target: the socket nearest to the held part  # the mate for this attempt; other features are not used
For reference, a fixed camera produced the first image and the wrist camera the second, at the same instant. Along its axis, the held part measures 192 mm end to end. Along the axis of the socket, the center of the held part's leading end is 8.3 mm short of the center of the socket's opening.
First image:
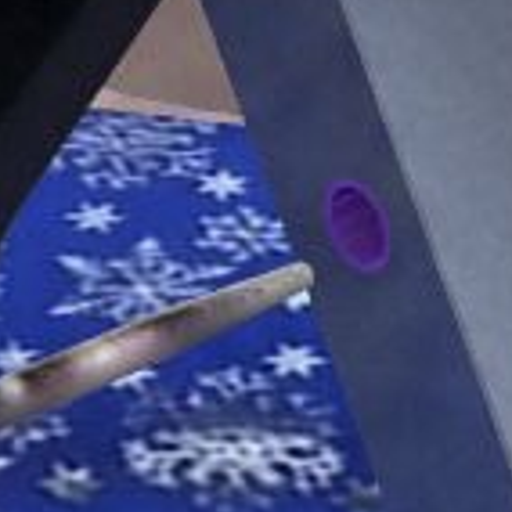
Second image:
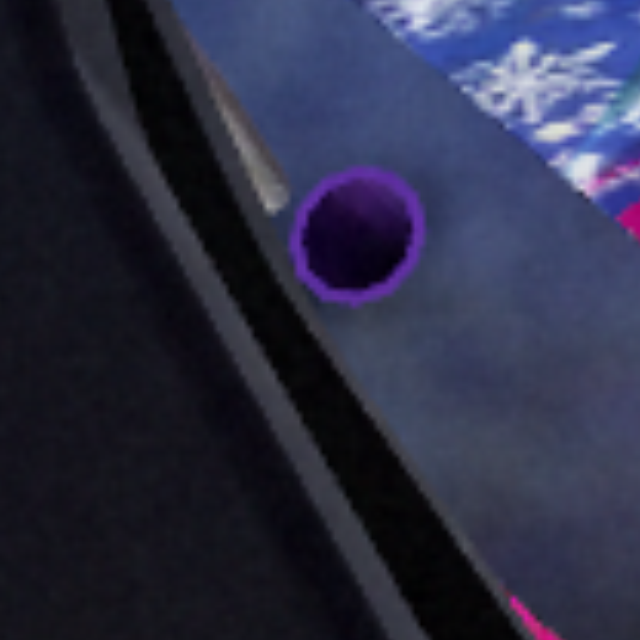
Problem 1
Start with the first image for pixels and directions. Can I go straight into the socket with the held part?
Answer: Not yet. Swing the held part's tail end 4° to the near side, pivoting on its leading end. Move the held part 2.3 mm toward the top of the picture and 1.6 mm to the far side. Then guide it straight in.
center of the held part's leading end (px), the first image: x=310, y=272
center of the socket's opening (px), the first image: x=357, y=225
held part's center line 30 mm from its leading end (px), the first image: x=52, y=382
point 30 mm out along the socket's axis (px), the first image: x=115, y=330
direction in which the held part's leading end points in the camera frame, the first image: [0.79, -0.32, 0.52]
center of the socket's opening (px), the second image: x=357, y=234
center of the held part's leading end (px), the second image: x=276, y=197
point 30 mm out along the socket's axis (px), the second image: x=192, y=77
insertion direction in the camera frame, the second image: [0.36, 0.45, 0.82]
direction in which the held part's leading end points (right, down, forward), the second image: [0.31, 0.49, 0.81]
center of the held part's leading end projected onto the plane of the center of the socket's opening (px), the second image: x=318, y=236
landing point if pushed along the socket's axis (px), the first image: x=375, y=243
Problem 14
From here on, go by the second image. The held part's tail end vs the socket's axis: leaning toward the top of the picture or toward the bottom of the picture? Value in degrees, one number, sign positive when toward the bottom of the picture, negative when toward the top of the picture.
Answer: -3
